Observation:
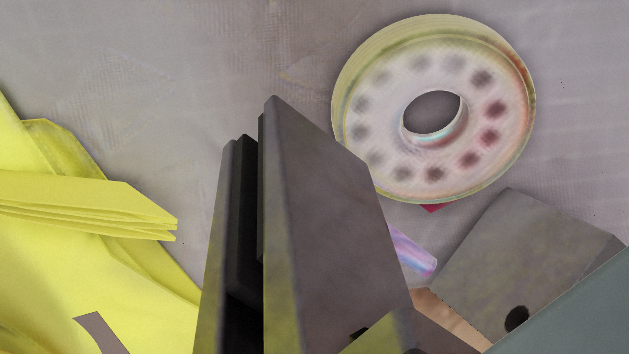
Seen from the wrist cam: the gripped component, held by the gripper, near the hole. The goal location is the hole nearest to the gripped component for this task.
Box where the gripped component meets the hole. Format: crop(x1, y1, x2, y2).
crop(360, 114, 600, 354)
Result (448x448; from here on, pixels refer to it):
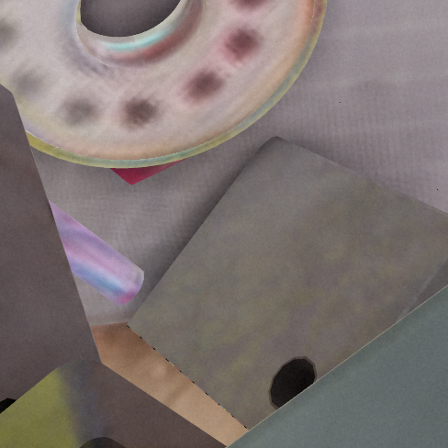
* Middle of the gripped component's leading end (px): [129, 287]
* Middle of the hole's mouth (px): [292, 384]
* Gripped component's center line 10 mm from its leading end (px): [77, 249]
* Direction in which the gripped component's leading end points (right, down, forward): [0.75, 0.55, 0.37]
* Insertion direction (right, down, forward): [0.74, 0.55, 0.39]
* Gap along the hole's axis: 36.6 mm
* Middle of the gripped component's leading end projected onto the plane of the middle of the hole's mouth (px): [298, 410]
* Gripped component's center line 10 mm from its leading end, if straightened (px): [78, 249]
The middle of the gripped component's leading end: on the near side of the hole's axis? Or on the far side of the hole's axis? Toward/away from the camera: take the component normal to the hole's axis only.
Near side
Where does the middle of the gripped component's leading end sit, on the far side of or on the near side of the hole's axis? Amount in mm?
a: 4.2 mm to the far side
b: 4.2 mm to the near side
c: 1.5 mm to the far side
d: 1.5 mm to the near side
b
